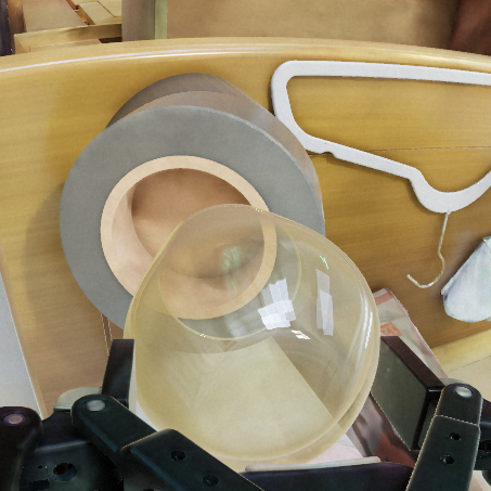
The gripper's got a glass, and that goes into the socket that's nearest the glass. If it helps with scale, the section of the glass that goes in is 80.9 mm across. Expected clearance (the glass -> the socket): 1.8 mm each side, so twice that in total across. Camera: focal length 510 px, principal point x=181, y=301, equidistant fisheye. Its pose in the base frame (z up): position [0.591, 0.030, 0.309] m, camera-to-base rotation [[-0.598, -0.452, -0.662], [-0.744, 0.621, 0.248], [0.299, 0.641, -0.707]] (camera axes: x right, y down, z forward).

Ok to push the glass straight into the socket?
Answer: No. Swing the glass's back end 11° to the left and 12° away from the viewer, pivoting on its leading end. Move the glass 26 mm to the left and 11 mm away from the viewer. Then slide it straight in.

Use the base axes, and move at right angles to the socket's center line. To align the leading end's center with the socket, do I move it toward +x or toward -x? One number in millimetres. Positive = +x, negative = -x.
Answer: 13

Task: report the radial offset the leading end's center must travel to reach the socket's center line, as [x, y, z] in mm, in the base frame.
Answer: [12.7, 21.6, -13.4]

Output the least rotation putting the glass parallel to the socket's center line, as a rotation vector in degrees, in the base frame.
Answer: [-15, 3, 7]

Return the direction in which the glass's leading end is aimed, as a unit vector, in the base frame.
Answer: [-0.41, 0.00, -0.91]
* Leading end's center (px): x=229, y=274
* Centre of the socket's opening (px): x=185, y=243
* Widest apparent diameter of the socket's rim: 155 px
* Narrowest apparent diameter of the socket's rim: 137 px
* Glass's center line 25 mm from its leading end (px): x=237, y=295
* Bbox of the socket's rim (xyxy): [111, 168, 263, 309]
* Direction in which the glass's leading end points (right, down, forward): [-0.03, -0.40, 0.92]
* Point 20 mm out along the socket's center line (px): x=177, y=259
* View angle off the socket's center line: 28°
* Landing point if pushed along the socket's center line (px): x=238, y=243
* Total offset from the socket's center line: 28 mm
